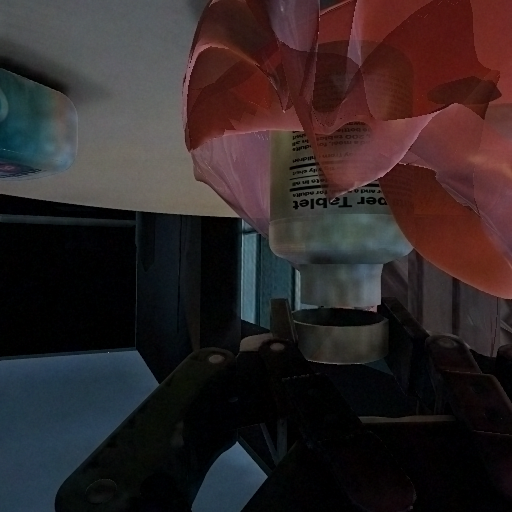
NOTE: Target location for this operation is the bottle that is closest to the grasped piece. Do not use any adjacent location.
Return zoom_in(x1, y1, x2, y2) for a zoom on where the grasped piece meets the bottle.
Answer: zoom_in(210, 240, 400, 430)
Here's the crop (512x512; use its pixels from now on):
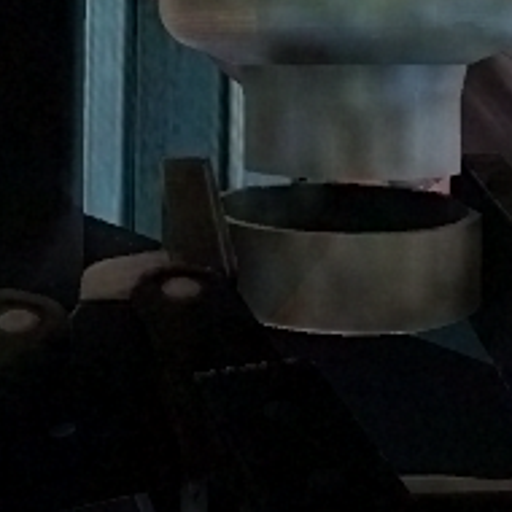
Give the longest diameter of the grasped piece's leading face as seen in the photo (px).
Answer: 280 px
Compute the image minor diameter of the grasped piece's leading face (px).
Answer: 54 px
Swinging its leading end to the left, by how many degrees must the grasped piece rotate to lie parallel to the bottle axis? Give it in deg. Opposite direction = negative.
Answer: 0
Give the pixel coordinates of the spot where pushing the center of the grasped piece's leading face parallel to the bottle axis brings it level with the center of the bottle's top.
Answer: (338, 170)
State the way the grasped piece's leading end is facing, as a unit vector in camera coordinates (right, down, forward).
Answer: [-0.01, -1.00, -0.05]
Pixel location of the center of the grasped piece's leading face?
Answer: (338, 205)
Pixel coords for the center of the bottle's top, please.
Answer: (350, 169)
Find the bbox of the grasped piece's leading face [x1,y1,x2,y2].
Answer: [202, 181, 481, 236]
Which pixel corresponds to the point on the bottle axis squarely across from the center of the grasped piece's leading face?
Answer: (350, 203)
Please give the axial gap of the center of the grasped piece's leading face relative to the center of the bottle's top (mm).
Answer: 5 mm
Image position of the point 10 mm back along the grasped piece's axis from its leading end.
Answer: (338, 274)
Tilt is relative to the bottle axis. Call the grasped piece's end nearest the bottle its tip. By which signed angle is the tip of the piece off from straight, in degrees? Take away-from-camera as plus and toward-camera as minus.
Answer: -4°
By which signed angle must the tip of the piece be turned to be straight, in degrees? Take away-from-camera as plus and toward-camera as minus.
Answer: +4°
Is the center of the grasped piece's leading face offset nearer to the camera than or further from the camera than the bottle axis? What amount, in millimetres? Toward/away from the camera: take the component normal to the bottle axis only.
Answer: Can't tell exactly from this view: probably between 16 mm nearer and 1 mm further. I'd look again from closer, or from another side.
